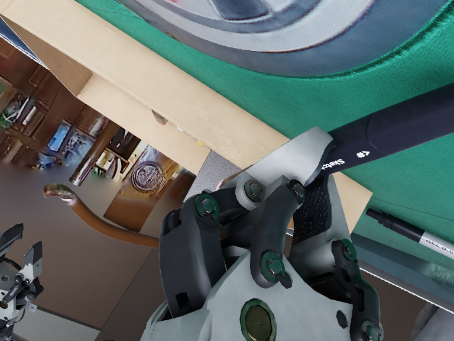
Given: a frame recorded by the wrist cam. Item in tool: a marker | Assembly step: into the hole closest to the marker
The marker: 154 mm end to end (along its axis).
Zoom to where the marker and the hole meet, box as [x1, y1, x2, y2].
[170, 150, 270, 250]
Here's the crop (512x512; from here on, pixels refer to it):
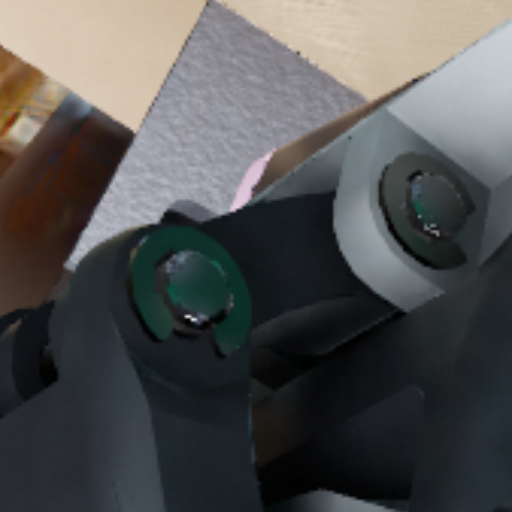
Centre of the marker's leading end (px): [274, 215]
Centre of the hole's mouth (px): [191, 247]
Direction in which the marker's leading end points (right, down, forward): [-0.52, 0.24, 0.82]

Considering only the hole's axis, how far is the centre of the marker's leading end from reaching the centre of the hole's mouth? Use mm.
Hard to tell when looking along the axis: about 103 to 141 mm. A side view would help.
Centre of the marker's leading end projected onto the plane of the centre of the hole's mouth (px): [196, 247]
